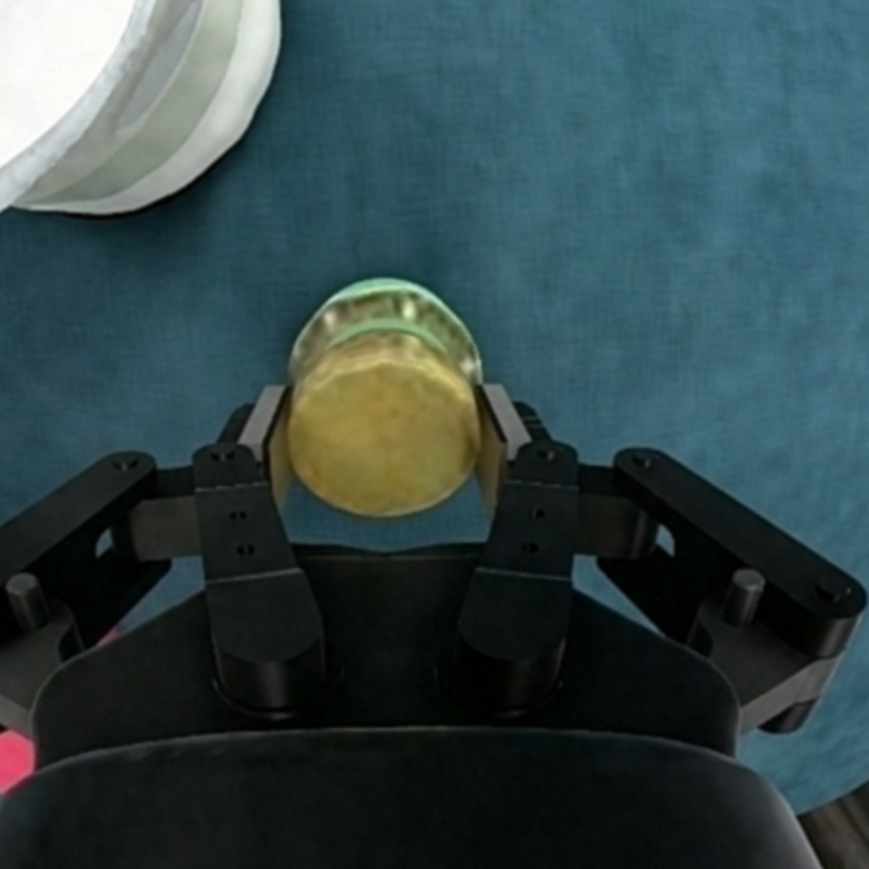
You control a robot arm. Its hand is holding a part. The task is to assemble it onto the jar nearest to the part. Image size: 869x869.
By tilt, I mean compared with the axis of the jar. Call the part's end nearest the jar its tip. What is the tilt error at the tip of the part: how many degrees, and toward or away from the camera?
15° toward the camera
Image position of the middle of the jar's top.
[385, 403]
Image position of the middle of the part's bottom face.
[383, 412]
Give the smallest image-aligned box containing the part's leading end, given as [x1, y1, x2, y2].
[292, 331, 473, 481]
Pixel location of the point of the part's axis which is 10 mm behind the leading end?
[383, 435]
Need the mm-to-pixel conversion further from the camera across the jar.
3.5
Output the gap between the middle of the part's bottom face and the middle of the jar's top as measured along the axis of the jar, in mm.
8 mm
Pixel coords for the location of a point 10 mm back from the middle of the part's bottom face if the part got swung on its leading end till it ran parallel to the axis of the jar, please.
[383, 426]
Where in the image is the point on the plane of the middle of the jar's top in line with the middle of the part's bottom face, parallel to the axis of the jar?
[383, 403]
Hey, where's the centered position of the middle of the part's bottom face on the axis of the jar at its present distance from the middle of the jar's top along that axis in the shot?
[385, 413]
